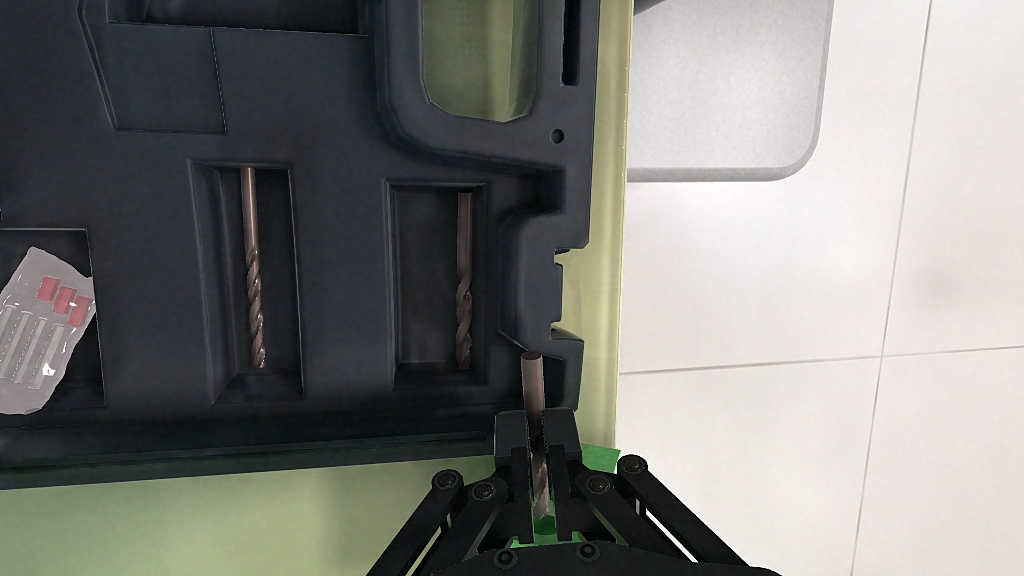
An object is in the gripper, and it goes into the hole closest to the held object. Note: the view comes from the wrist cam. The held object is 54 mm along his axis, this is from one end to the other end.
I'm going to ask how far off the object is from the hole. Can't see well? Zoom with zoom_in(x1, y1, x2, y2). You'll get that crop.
zoom_in(440, 390, 610, 560)
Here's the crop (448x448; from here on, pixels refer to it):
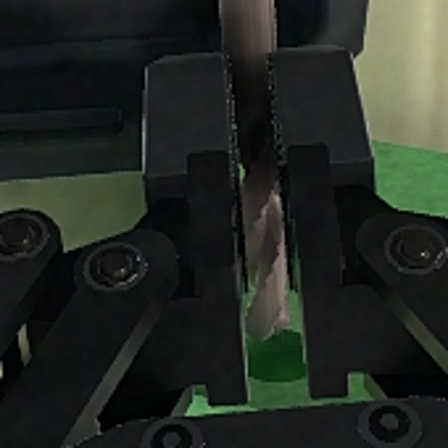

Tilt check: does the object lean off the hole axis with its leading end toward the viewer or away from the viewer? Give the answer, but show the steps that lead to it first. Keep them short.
Leading end at [268, 335]
30 mm back along its center line: [253, 108]
If it were straight, that would be at [280, 88]
The difference has a component of 18.3 px toward the viewer
At about 4.09 px/mm, that's 18.3 / 4.09 = 4.5 mm
Its tail end leans asin(4.5 / 30) = 9° that way, so its leading end points away from the viewer
Answer: Away

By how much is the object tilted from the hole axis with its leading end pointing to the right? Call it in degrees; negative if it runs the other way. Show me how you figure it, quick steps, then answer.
Leading end at [268, 335]
30 mm back along its center line: [253, 108]
If it were straight, that would be at [280, 88]
The difference has a component of 26.0 px to the left
At about 9.36 px/mm, that's 26.0 / 9.36 = 2.8 mm
Its tail end leans asin(2.8 / 30) = 5° that way, so its leading end points to the right
Answer: +5
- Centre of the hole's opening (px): [274, 354]
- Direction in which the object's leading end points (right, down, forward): [0.07, 0.93, 0.36]
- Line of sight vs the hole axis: 57°
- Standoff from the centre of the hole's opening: 2.5 mm
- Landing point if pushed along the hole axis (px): [267, 355]
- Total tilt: 10°
